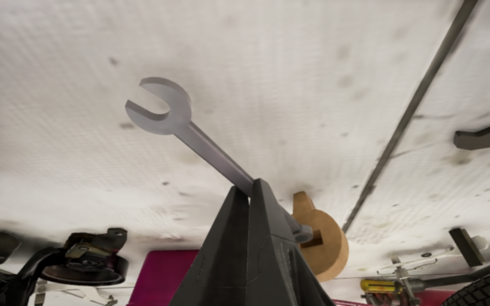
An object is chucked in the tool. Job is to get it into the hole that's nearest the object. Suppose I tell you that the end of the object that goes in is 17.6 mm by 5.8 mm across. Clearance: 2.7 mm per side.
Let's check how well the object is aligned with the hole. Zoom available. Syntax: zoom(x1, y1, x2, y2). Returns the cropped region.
zoom(250, 200, 350, 300)
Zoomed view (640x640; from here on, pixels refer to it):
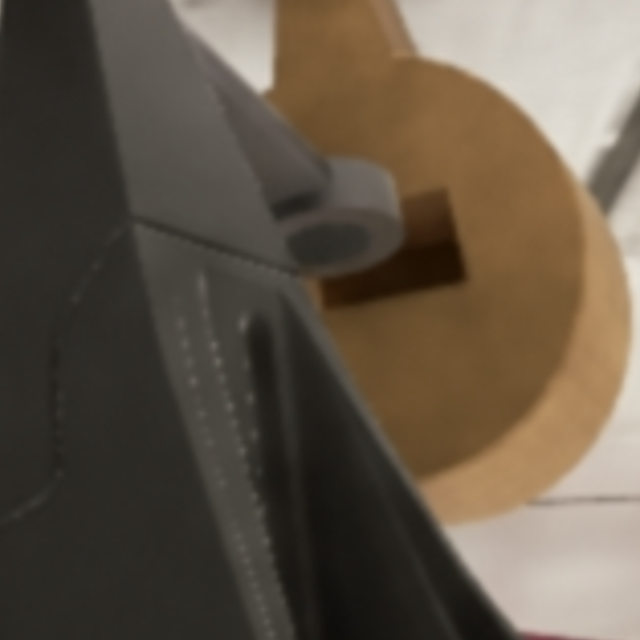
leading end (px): [350, 247]
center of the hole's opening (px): [363, 253]
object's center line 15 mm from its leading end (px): [296, 199]
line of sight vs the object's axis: 29°
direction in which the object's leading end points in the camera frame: [0.54, 0.56, 0.62]
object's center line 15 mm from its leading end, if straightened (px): [301, 204]
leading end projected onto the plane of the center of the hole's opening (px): [376, 270]
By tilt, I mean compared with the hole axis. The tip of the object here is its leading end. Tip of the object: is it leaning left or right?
Right.
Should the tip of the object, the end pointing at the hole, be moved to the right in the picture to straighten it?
No
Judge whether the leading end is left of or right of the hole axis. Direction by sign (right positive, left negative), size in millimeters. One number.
1.2
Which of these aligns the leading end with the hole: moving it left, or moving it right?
left
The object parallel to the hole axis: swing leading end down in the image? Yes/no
no
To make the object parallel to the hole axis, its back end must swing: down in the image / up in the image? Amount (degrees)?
2° down
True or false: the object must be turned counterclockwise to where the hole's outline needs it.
False
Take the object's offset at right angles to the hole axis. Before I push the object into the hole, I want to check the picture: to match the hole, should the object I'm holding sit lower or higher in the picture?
higher
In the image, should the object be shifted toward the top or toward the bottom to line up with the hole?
Toward the top
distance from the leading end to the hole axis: 2.5 mm
